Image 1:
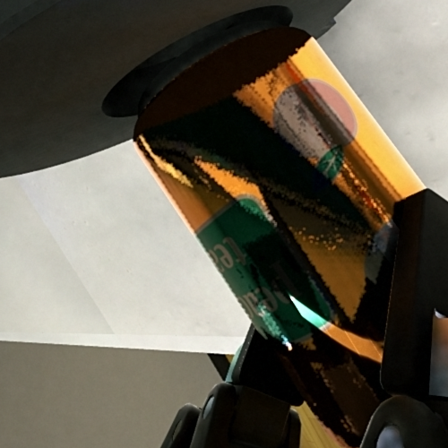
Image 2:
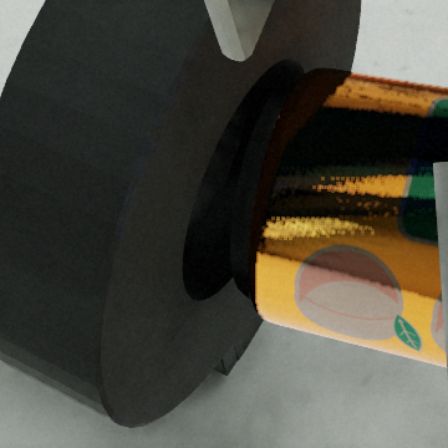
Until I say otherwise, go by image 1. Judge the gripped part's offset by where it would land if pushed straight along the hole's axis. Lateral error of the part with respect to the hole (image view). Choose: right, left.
Right

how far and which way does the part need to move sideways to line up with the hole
1.1 mm left

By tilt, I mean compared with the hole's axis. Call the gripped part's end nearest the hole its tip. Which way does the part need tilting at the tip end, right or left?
Right

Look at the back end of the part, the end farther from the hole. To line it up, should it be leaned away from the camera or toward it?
Away
